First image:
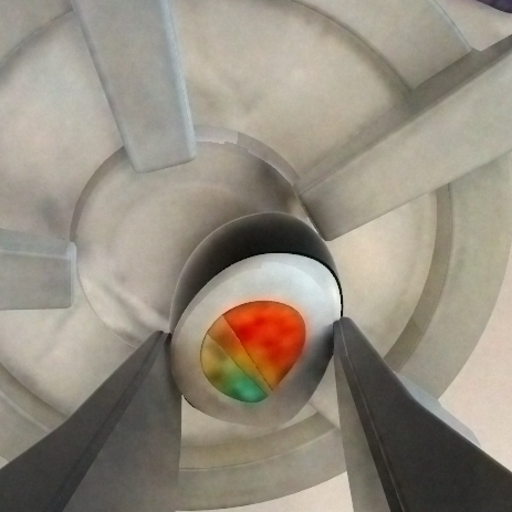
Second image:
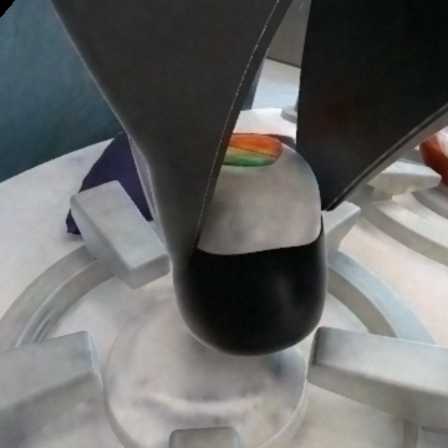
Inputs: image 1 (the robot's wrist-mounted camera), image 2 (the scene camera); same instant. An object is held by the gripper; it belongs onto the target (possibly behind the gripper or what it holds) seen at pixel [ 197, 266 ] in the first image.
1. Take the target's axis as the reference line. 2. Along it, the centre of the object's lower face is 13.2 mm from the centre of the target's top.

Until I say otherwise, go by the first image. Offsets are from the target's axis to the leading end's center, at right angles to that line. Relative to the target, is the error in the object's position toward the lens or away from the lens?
Away from the lens
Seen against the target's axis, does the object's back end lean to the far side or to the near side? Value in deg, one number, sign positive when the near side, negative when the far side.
5
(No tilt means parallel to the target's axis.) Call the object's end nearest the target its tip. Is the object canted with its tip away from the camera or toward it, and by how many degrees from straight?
Tip away from the camera, 5°
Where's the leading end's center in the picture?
(253, 298)
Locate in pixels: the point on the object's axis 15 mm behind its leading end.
(259, 329)
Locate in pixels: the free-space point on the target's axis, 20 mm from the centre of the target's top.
(201, 311)
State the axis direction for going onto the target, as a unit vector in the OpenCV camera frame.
[-0.07, -0.44, 0.90]
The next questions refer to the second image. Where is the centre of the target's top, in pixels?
(202, 350)
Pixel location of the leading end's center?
(247, 296)
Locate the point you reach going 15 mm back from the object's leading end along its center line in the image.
(250, 229)
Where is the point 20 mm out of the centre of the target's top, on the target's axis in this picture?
(200, 278)
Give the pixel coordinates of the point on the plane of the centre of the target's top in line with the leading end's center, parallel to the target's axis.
(244, 339)
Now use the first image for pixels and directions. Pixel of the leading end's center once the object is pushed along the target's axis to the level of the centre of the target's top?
(247, 270)
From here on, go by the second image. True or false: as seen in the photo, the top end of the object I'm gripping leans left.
True
